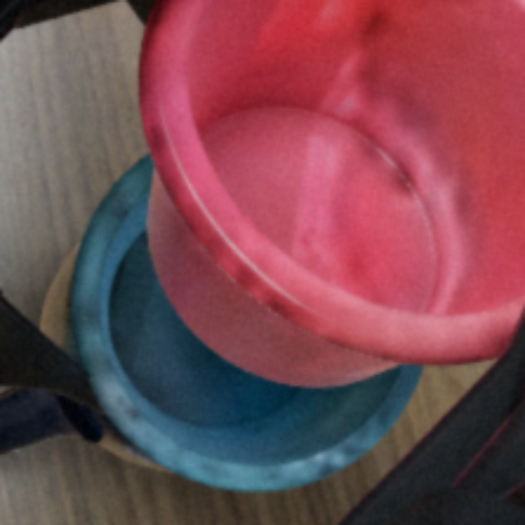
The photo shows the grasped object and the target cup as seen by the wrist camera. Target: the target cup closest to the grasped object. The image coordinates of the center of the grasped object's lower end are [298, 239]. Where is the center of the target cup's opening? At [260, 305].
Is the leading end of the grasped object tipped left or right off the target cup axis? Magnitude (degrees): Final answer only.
left, 3 degrees

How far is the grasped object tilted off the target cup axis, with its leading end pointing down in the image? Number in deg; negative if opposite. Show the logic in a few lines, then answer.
Leading end at [298, 239]
30 mm back along its center line: [364, 156]
If it were straight, that would be at [358, 212]
The difference has a component of 59.0 px up in the image
At about 6.87 px/mm, that's 59.0 / 6.87 = 8.6 mm
Its back end leans asin(8.6 / 30) = 17° that way, so its leading end points down in the image
Answer: 17

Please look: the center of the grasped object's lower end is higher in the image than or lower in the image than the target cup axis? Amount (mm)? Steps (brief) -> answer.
Leading end at [298, 239], target cup at [260, 305]
Gap along the axis ≈ 30.9 mm
Pushed straight in, it lands at [256, 258]
Its miss has a component of 46.4 px up in the image
Scale that way ≈ 4.93 px/mm
Offset = 46.4 / 4.93 = 9.4 mm
Answer: higher, 9.4 mm

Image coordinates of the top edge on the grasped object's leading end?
[288, 107]

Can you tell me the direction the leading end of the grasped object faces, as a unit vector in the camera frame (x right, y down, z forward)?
[-0.41, 0.49, 0.77]

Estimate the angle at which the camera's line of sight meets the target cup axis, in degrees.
14 degrees
